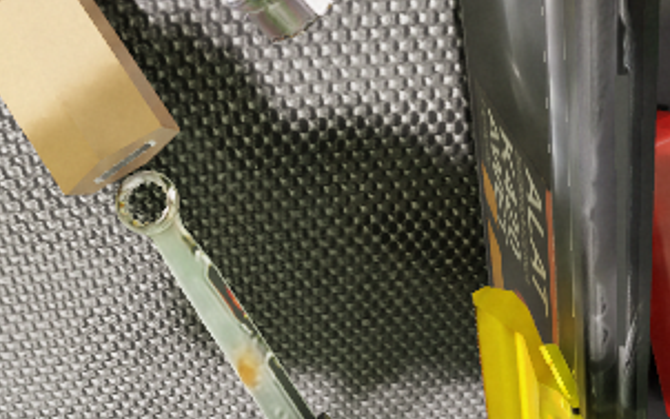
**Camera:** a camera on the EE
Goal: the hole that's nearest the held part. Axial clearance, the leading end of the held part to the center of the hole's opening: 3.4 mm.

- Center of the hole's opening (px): (125, 162)
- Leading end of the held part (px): (130, 176)
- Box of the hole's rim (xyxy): [96, 142, 152, 180]
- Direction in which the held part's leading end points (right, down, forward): [-0.54, -0.83, 0.12]
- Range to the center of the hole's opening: 19.0 cm
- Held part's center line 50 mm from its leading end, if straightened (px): (240, 343)

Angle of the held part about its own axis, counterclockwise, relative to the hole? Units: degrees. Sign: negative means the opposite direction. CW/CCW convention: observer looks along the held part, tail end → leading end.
-9

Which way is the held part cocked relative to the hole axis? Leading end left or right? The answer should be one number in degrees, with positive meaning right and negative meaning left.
+1

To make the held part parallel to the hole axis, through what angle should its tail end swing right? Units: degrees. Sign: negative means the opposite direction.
+1

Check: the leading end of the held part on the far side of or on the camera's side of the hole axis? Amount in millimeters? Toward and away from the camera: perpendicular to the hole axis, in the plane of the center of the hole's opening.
Can't tell exactly from this view: somewhere between 4.0 mm to the camera's side and 8.0 mm to the far side. A closer look or another angle would help.
